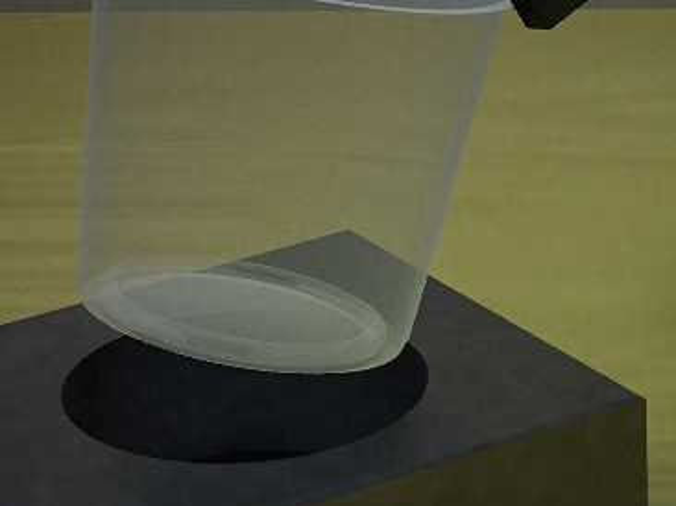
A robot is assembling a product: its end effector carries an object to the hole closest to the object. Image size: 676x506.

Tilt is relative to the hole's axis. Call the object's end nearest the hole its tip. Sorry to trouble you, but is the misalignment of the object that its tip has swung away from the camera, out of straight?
No
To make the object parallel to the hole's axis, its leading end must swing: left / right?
right
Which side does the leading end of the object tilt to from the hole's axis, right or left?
left
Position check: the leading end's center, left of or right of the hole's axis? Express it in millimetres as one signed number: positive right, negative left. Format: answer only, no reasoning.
0
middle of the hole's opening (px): (245, 382)
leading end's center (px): (240, 323)
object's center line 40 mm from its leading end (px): (292, 28)
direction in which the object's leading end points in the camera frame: [-0.19, 0.94, 0.28]
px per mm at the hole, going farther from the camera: 3.1
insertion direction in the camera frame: [0.03, 0.91, 0.41]
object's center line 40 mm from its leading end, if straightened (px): (220, 34)
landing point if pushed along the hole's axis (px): (244, 384)
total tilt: 15°
